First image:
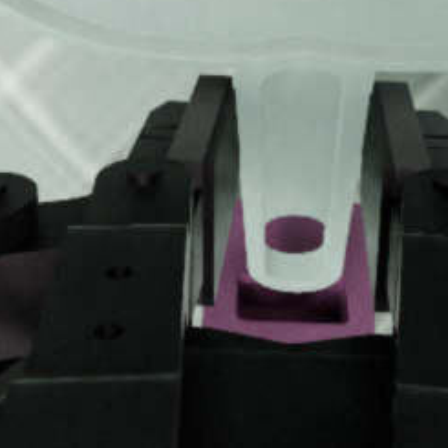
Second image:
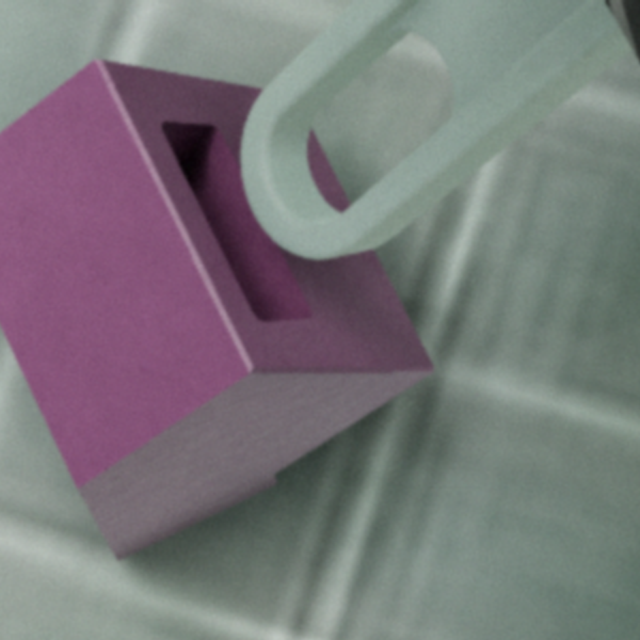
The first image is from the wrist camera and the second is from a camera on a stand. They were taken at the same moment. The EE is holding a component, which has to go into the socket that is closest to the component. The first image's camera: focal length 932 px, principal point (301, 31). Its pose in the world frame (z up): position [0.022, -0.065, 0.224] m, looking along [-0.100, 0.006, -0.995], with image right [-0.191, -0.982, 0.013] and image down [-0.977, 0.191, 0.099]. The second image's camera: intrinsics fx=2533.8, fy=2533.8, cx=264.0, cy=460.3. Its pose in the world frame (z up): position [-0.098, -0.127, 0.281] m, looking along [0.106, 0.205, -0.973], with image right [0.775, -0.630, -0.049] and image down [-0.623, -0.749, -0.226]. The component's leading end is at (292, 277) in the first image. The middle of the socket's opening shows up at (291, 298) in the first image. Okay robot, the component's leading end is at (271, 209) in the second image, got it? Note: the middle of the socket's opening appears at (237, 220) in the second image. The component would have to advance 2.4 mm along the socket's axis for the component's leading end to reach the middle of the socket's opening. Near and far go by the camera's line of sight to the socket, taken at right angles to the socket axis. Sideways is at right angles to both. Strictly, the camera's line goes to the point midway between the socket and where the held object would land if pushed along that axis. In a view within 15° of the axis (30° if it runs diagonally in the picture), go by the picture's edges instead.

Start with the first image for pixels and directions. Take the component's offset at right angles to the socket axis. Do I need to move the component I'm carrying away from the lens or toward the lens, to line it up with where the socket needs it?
I need to move it toward the lens.
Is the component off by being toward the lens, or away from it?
Away from the lens, 3.8 mm.
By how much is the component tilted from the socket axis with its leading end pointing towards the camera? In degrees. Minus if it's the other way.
-12.1
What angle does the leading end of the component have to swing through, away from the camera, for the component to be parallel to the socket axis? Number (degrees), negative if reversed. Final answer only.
-12.1
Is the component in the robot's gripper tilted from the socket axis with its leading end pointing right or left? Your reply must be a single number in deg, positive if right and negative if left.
0.3
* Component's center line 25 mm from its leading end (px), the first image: (295, 221)
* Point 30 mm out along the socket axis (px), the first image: (298, 205)
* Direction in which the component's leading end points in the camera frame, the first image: [-0.03, 0.65, 0.76]
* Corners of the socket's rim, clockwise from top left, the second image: (155, 117), (218, 126), (316, 322), (256, 320)
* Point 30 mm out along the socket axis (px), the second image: (455, 65)
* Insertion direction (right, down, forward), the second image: [-0.75, 0.48, 0.46]
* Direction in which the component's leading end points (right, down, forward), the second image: [-0.62, 0.48, 0.63]
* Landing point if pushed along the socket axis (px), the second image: (254, 221)
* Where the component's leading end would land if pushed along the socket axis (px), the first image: (291, 284)
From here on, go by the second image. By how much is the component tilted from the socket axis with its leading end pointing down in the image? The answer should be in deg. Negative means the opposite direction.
4.7
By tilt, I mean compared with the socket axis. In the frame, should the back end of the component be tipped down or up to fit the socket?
down
